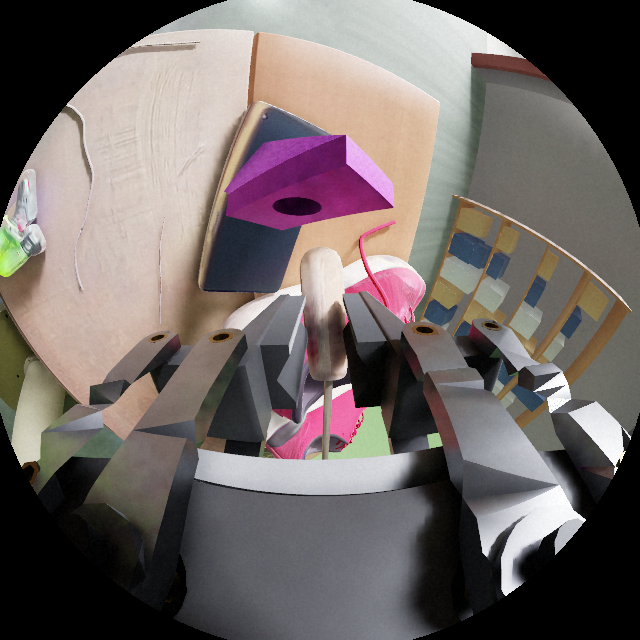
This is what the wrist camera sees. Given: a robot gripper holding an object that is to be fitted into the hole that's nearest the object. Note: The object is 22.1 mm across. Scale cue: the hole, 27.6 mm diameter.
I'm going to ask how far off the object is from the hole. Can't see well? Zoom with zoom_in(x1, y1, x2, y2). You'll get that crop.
zoom_in(180, 130, 470, 420)
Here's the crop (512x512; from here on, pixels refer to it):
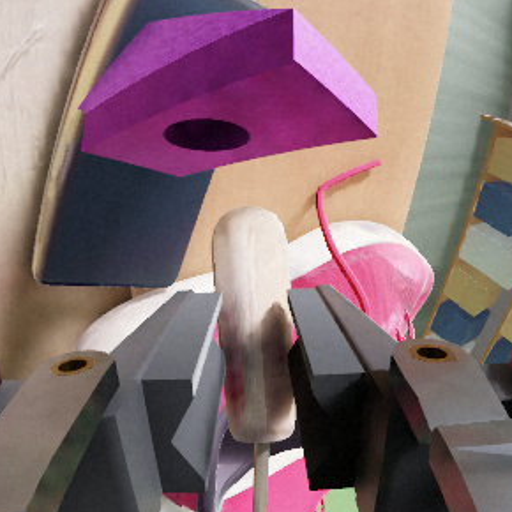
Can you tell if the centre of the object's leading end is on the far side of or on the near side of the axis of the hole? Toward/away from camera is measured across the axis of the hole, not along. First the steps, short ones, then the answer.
Leading end at [246, 209], hole at [206, 136]
Gap along the axis ≈ 24.7 mm
Pushed straight in, it lands at [249, 134]
Its miss has a component of 3.9 px to the near side
Scale that way ≈ 1.19 px/mm
Offset = 3.9 / 1.19 = 3.3 mm
Answer: Near side
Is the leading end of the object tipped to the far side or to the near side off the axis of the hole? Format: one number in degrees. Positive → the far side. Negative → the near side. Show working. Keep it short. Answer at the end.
If it were straight, the object would be seen about 78° from end-on
It's seen about 73° from end-on
Its back end leans 78 - 73 = 5° to the near side, so its leading end points to the far side
Answer: 5
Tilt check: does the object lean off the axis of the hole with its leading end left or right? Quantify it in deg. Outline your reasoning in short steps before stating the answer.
Leading end at [246, 209]
50 mm back along its center line: [258, 377]
If it were straight, that would be at [240, 375]
The difference has a component of 17.0 px right
At about 3.36 px/mm, that's 17.0 / 3.36 = 5.1 mm
Its back end leans asin(5.1 / 50) = 6° that way, so its leading end points left
Answer: 6° left
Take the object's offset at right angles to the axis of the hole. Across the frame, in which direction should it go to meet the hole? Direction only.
left
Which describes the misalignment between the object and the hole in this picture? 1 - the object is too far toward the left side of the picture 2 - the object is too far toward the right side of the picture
2
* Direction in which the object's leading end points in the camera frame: [-0.07, -1.00, -0.02]
